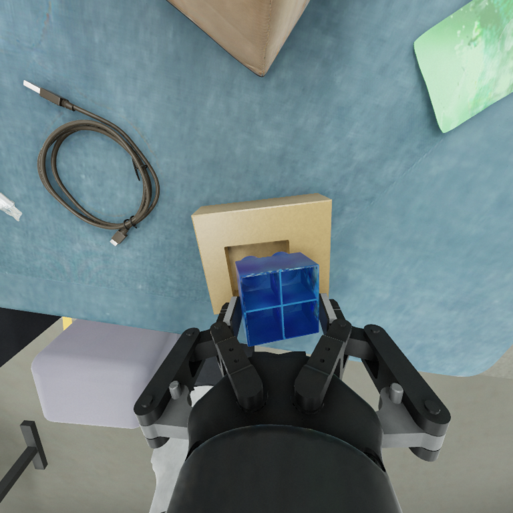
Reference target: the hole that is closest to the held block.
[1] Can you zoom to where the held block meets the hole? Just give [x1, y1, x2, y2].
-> [170, 180, 320, 330]
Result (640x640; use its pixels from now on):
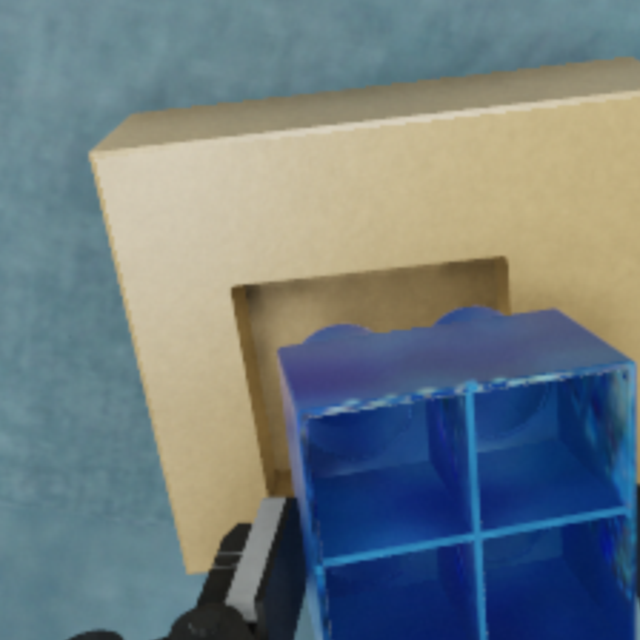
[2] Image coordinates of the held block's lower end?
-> [409, 424]
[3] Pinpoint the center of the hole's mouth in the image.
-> [382, 394]
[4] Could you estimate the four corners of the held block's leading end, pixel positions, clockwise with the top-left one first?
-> [282, 330], [515, 298], [523, 507], [308, 545]
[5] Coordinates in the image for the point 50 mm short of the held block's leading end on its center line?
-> [466, 519]
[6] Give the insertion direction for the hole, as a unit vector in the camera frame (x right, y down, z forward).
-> [-0.03, -0.40, 0.92]
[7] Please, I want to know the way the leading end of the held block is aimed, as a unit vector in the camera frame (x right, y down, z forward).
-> [-0.18, -0.28, 0.94]
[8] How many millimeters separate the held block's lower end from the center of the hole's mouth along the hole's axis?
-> 6.7 mm
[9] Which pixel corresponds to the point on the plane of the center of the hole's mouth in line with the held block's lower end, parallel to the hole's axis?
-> [407, 411]
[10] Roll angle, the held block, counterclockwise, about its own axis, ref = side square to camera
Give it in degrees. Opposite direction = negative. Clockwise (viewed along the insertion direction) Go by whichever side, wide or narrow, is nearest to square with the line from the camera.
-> -24
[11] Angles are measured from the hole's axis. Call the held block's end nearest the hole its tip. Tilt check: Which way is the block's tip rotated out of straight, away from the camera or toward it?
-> The tip is rotated 6° away from the camera.
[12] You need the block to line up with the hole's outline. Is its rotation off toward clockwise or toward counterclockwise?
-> It's off toward clockwise.
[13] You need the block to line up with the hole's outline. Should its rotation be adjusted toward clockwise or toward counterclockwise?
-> It should be adjusted toward counterclockwise.
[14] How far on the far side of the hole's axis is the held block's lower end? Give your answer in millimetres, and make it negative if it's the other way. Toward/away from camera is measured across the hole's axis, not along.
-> 5.7
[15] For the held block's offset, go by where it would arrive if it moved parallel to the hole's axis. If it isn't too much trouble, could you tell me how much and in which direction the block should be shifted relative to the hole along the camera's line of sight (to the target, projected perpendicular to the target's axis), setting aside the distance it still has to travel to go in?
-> 5.7 mm toward the camera
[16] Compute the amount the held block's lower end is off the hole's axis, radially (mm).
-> 8.2 mm
